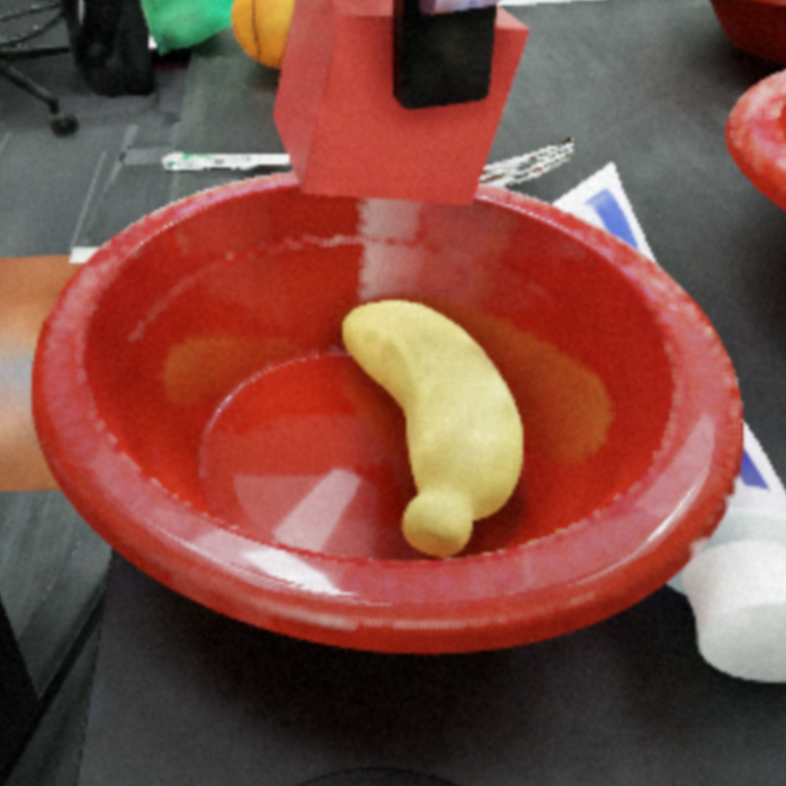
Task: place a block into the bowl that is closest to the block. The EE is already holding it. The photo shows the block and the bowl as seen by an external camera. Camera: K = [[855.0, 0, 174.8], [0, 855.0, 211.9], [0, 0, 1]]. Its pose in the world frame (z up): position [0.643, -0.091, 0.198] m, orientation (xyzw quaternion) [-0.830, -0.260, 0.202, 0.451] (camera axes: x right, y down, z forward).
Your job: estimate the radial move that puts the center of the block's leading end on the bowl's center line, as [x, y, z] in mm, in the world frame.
[15.8, -31.2, 0.0]
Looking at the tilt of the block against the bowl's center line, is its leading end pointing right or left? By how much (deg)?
13° left
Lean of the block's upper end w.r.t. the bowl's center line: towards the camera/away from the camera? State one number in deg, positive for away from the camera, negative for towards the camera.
4
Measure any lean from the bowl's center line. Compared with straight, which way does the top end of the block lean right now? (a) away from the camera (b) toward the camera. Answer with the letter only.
a
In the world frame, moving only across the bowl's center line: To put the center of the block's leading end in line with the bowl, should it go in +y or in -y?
-y
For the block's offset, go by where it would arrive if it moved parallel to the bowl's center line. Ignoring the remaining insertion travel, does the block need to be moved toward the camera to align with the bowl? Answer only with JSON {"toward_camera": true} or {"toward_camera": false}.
{"toward_camera": true}
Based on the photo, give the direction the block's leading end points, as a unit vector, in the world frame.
[-0.18, -0.16, -0.97]
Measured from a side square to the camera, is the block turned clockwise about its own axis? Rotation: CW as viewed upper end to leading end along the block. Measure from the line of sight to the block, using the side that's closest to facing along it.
no
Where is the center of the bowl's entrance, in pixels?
(362, 319)
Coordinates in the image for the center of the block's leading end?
(364, 158)
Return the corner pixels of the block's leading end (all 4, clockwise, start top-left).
(270, 114), (417, 130), (474, 210), (300, 193)
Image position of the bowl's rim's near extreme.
(358, 557)
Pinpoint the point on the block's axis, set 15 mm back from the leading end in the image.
(378, 110)
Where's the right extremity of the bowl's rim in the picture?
(668, 331)
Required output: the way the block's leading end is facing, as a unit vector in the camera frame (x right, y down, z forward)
[-0.14, 0.86, 0.49]
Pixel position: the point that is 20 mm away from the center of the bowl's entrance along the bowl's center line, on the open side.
(363, 257)
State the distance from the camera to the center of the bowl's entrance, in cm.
23.5 cm
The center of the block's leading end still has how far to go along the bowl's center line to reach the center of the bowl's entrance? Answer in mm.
29.7 mm
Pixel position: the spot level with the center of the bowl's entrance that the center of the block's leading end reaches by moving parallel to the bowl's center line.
(363, 246)
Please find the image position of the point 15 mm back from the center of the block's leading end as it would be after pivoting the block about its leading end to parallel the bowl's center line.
(365, 110)
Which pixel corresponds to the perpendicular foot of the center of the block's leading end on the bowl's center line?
(363, 224)
